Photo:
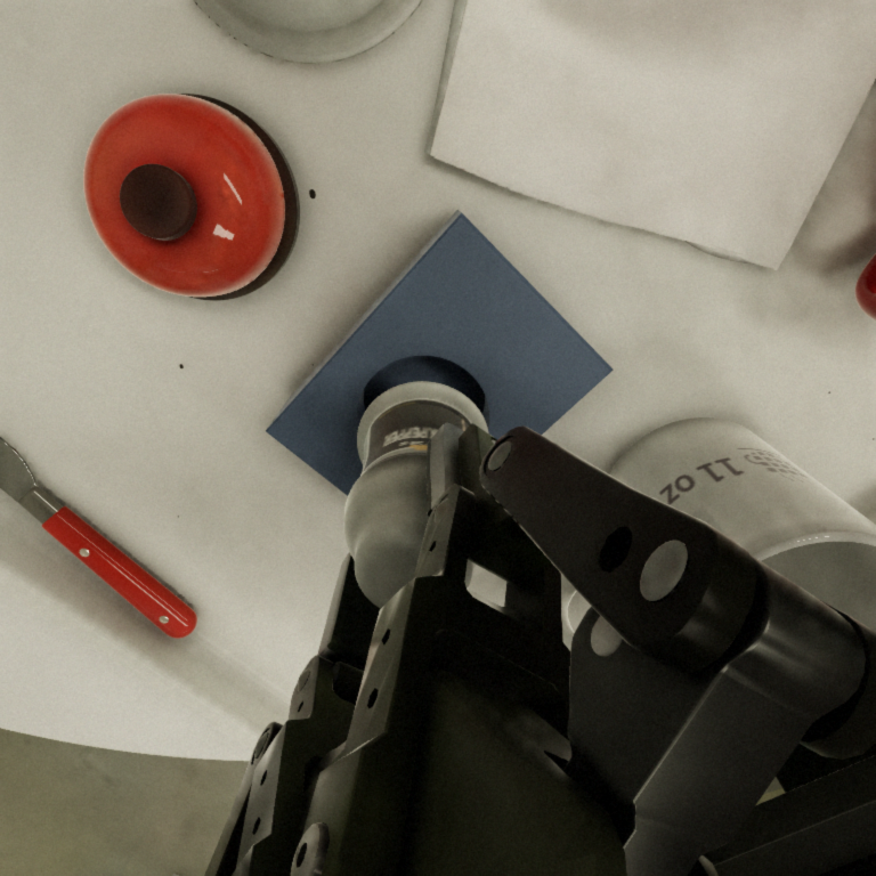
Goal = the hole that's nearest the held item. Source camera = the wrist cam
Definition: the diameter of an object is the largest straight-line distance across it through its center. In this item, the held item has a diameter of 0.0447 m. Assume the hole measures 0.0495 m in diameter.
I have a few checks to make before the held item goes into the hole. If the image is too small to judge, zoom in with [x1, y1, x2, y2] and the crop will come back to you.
[230, 300, 630, 700]
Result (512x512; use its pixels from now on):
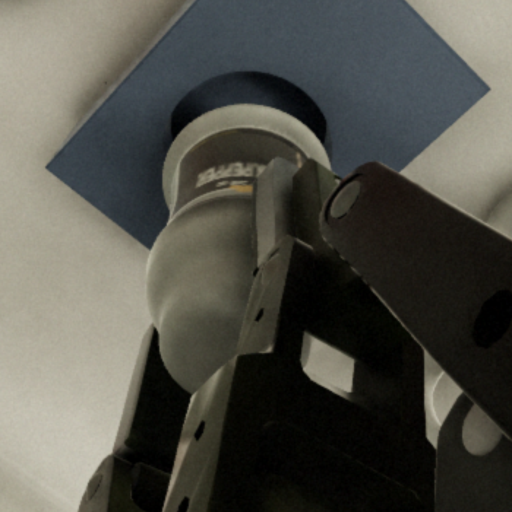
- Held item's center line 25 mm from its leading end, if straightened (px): x=245, y=223
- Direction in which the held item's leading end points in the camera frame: [0.01, -0.45, 0.89]
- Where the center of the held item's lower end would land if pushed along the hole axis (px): x=248, y=154
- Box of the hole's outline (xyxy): [162, 70, 332, 229]

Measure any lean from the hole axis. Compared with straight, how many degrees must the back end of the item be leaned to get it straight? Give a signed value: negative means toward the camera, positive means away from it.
-3.7°
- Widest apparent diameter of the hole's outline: 171 px
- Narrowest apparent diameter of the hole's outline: 158 px

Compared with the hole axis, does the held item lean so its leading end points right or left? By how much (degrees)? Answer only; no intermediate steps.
0.7 degrees right
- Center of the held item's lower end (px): x=247, y=181
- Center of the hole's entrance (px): x=247, y=153
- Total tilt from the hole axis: 3.7 degrees
